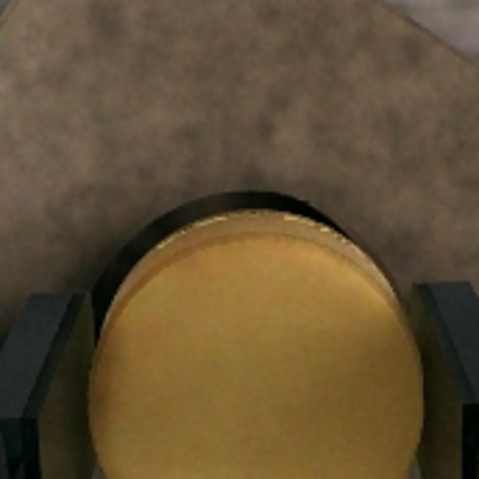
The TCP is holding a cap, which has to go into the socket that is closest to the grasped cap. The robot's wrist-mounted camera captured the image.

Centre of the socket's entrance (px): (248, 364)
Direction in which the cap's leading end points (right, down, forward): [-0.04, -0.03, 1.00]
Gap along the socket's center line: 4 mm
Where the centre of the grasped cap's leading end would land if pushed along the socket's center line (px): (248, 357)
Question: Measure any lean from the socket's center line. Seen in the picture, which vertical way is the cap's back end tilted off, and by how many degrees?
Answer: Down, 4°
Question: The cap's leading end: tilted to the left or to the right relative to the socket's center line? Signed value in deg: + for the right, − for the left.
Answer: 10
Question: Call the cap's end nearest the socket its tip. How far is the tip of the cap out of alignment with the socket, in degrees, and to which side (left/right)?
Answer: 10 degrees, right
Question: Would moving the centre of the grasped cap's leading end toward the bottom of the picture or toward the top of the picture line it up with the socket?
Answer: Down
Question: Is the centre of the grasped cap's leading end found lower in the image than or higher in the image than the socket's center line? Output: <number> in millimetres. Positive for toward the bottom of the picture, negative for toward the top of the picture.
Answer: -1
